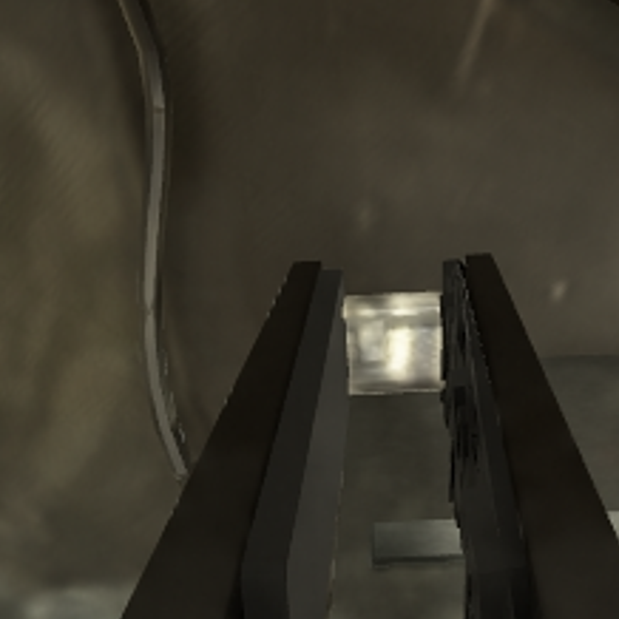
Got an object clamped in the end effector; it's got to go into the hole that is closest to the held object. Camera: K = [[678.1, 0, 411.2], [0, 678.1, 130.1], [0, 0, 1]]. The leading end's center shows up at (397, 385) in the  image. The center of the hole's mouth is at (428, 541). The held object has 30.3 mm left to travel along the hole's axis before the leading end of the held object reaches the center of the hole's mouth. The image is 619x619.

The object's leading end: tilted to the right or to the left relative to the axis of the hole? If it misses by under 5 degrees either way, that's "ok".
ok
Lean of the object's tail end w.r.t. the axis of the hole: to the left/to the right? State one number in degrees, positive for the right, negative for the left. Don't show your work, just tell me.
0
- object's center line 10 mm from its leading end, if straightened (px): (394, 324)
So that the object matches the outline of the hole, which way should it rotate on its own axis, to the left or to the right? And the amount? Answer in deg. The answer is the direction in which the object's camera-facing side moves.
1 degree left
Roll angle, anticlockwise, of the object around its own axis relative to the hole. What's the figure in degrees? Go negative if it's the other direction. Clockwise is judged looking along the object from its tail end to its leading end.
1
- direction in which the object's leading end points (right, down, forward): [0.04, 0.97, 0.24]
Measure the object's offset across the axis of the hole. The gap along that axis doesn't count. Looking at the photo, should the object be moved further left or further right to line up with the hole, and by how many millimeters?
Further right, 3.3 mm
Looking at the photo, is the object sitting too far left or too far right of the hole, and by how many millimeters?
Too far left, 3.3 mm
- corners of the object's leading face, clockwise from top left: (341, 378), (453, 372), (456, 392), (339, 398)
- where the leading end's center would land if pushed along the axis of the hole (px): (407, 545)
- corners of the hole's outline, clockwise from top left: (368, 523), (486, 517), (492, 561), (366, 567)
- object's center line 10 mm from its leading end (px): (394, 319)
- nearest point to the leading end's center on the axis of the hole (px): (421, 381)
